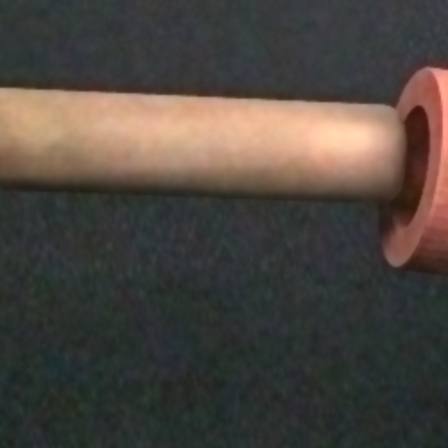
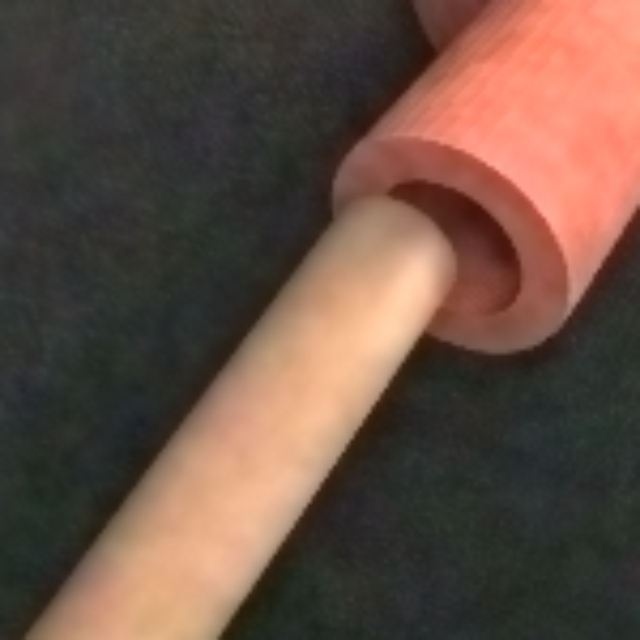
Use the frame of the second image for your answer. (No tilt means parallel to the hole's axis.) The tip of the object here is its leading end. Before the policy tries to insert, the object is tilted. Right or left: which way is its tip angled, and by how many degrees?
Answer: Left, 4 degrees
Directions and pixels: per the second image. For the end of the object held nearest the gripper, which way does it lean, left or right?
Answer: right
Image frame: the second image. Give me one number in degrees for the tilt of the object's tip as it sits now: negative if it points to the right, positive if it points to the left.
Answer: +4°
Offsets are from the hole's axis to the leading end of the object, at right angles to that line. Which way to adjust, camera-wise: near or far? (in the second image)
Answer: Near.
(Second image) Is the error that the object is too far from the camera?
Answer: Yes
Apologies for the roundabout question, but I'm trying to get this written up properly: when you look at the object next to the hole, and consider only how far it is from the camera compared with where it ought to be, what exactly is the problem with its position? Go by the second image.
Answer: It's too far from the camera
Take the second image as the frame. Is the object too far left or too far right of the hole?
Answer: left
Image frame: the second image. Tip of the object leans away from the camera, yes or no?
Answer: No
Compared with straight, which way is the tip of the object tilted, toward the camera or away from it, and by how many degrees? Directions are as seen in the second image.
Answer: Toward the camera, 6°
